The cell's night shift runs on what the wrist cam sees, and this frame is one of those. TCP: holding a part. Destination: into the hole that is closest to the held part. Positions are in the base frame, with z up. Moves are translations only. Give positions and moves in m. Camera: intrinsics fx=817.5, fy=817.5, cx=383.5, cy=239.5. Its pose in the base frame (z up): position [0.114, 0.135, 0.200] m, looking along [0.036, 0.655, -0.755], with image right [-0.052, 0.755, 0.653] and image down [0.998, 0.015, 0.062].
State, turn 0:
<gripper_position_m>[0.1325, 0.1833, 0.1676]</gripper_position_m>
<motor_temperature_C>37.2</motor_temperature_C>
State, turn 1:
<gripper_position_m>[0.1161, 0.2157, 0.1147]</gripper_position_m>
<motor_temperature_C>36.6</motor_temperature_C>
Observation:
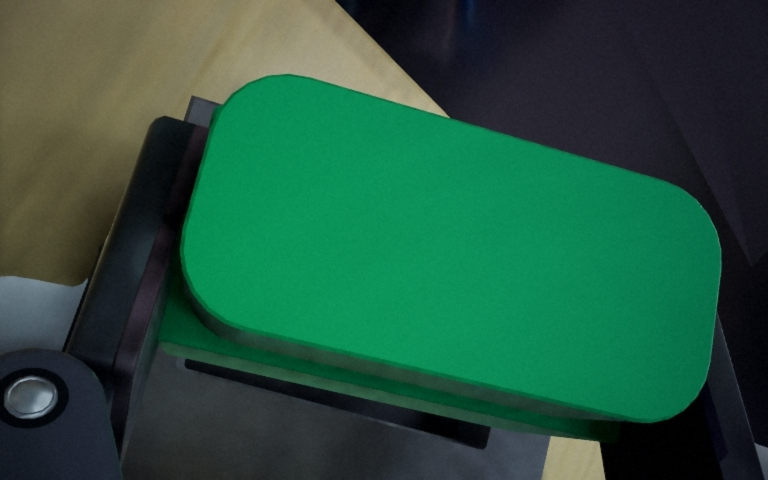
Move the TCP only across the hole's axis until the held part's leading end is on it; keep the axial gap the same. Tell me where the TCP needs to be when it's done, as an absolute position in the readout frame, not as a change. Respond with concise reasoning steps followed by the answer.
Now at [0.1161, 0.2157, 0.1147]
Move by [0.0032, 0.0012, 0.0015]
x: 0.1161 + 0.0032 = 0.1193
y: 0.2157 + 0.0012 = 0.2169
z: 0.1147 + 0.0015 = 0.1162
Answer: [0.1193, 0.2169, 0.1162]

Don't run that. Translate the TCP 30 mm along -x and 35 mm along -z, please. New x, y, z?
[0.0861, 0.2157, 0.0797]

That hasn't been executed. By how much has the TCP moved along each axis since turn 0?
[-0.0164, 0.0324, -0.0529]
